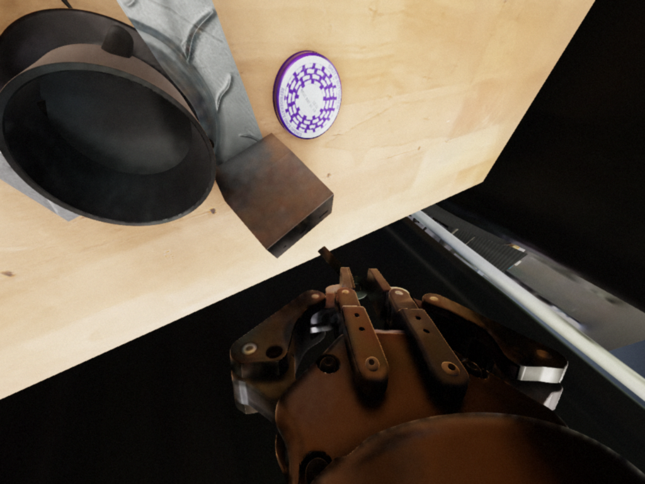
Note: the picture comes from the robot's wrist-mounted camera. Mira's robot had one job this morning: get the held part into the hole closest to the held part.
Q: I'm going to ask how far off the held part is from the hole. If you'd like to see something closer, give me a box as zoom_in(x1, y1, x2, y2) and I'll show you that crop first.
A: zoom_in(280, 190, 380, 290)
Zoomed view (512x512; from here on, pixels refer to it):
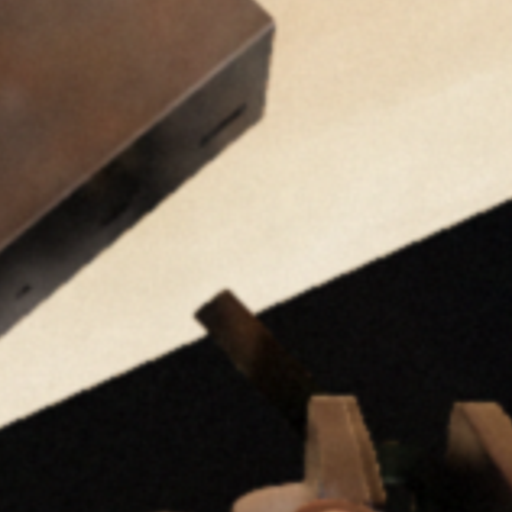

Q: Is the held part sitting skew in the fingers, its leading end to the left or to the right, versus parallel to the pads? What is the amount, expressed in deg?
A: left, 43°

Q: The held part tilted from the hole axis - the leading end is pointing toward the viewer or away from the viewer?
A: away

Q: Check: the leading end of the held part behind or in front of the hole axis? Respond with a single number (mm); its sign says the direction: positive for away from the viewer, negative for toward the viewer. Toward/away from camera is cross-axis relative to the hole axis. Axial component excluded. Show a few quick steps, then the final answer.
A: Leading end at (208, 299), hole at (124, 206)
Gap along the axis ≈ 19.9 mm
Pushed straight in, it lands at (131, 215)
Its miss has a component of 10.5 px away from the viewer
Scale that way ≈ 1.58 px/mm
Offset = 10.5 / 1.58 = 6.6 mm
=> 6.6

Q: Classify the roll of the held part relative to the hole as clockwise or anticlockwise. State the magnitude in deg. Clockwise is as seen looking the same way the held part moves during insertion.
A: Unclear from this view: probably between 20° clockwise and 12° anticlockwise. I'd look again from closer, or from another side.
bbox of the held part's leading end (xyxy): [190, 285, 225, 314]
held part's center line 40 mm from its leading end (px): (374, 477)
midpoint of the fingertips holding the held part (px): (396, 456)
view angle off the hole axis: 74°
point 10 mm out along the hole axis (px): (164, 250)
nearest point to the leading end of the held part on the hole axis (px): (204, 294)
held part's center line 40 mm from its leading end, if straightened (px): (373, 478)
